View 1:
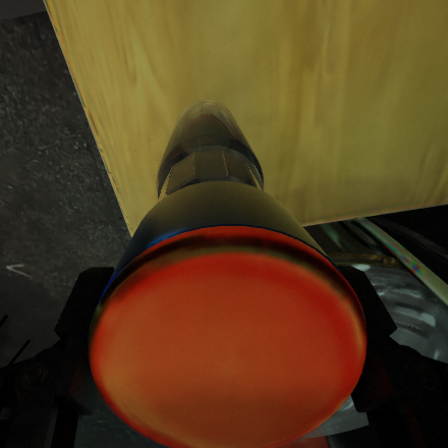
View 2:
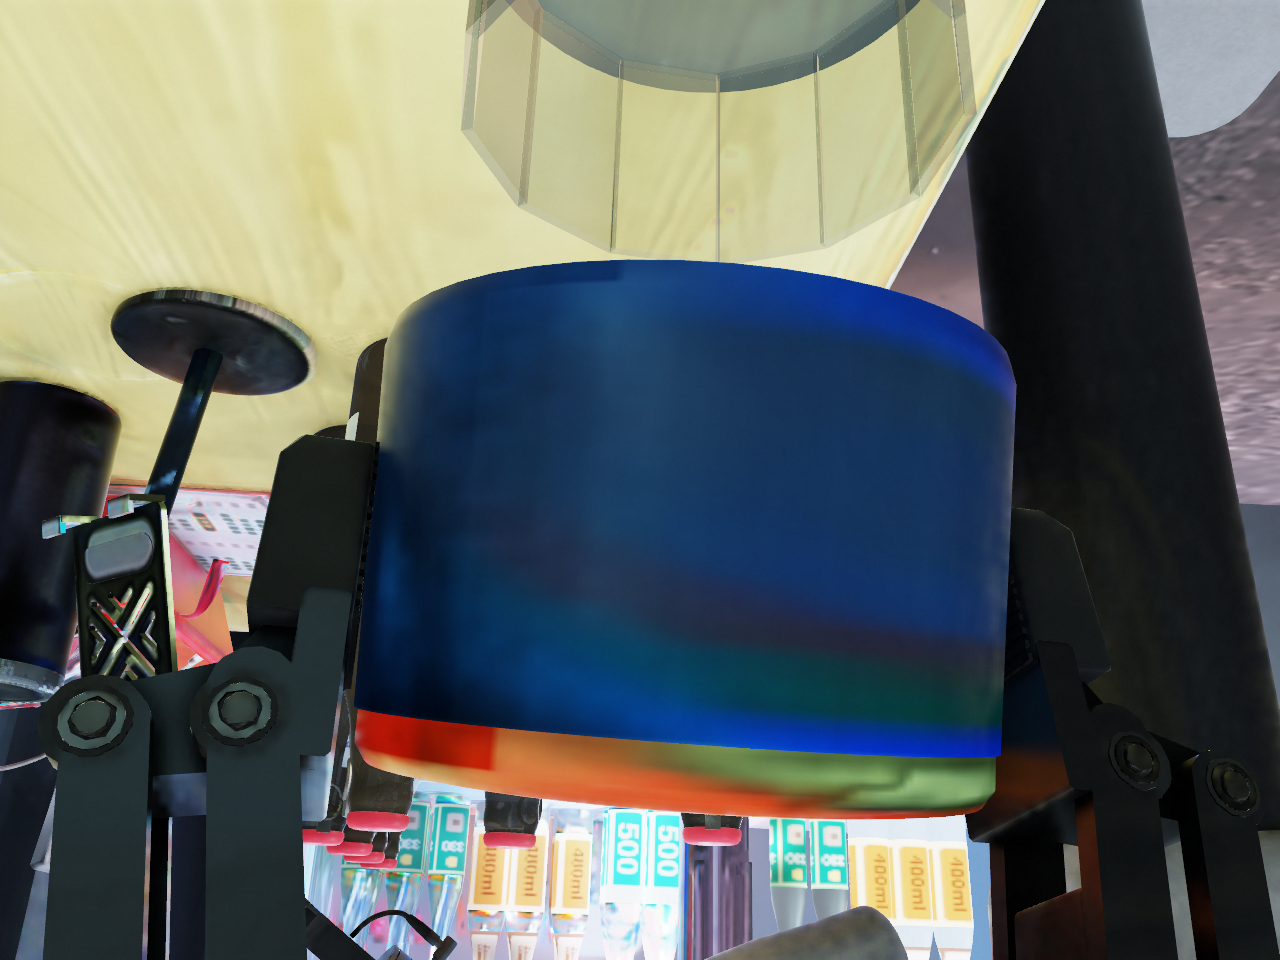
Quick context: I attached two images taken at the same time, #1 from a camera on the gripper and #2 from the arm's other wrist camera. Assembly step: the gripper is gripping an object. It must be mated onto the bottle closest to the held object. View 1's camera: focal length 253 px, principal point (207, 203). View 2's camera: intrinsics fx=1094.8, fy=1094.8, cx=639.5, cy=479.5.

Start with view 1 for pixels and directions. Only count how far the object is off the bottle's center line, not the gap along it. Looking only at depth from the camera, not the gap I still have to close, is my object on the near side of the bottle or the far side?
It's on the near side.
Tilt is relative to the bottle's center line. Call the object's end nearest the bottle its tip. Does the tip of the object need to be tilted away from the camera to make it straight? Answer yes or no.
no
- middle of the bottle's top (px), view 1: (212, 228)
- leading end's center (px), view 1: (217, 264)
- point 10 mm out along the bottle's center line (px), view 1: (213, 241)
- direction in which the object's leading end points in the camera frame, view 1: [-0.02, -0.30, 0.95]
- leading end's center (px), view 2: (695, 374)
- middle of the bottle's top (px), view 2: (714, 123)
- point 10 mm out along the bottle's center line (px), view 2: (713, 197)
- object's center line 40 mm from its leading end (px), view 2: (670, 769)
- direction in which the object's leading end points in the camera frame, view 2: [0.07, -0.98, 0.18]
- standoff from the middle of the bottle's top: 29 mm
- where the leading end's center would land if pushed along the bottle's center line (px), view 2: (698, 148)
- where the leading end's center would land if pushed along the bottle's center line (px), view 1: (214, 220)
